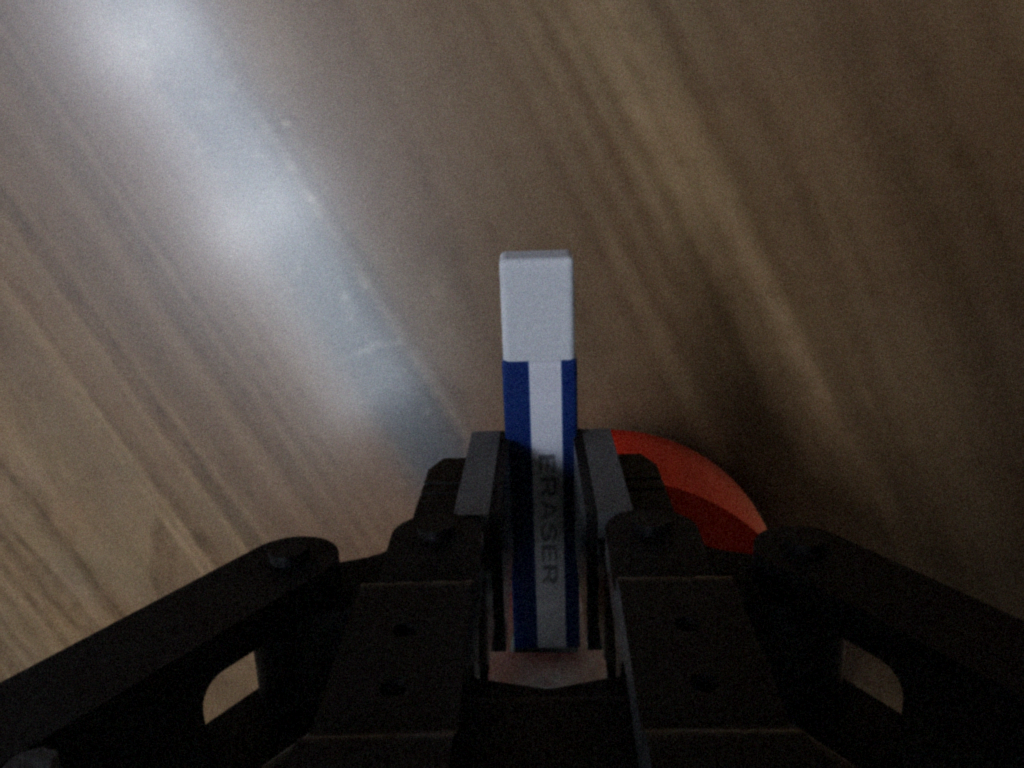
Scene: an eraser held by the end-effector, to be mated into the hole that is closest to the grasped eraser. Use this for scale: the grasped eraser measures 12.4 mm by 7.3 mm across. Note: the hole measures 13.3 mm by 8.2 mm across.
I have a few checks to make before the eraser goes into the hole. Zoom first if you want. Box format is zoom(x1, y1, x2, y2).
zoom(430, 400, 750, 720)
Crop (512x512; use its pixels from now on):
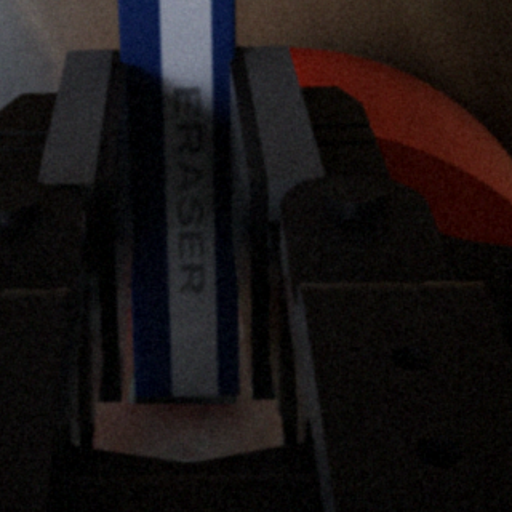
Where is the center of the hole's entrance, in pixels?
(183, 386)
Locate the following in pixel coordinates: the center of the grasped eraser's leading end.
(186, 379)
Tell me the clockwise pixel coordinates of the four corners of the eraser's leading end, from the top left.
(135, 361), (236, 359), (240, 397), (135, 399)
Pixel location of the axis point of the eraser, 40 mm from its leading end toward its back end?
(178, 79)
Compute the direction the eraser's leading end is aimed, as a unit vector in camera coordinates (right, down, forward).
[0.04, 0.93, 0.37]
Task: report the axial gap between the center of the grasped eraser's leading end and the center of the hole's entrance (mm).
3.3 mm
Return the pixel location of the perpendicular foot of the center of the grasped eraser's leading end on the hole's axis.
(182, 362)
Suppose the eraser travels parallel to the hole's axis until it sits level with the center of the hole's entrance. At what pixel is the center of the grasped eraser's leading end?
(187, 403)
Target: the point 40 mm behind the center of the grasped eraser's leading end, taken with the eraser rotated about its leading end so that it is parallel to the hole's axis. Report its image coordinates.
(175, 59)
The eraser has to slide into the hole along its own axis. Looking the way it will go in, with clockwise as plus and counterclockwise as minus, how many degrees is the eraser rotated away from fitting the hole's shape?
-4°
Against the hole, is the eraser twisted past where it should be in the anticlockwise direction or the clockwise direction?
anticlockwise
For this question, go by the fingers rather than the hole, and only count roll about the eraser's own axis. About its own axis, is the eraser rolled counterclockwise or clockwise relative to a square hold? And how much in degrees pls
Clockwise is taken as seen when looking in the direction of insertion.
0 deg
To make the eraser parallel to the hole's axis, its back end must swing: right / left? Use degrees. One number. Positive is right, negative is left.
0
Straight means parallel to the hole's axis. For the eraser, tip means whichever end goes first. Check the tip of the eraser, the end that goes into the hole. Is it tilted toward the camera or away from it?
Away from it
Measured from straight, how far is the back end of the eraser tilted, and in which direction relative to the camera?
9°, toward the camera
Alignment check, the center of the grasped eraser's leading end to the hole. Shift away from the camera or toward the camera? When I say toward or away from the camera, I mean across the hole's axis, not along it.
Away
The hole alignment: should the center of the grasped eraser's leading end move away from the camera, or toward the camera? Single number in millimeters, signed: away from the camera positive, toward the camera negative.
+4.1
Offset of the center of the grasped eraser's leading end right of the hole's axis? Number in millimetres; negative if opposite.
+0.4
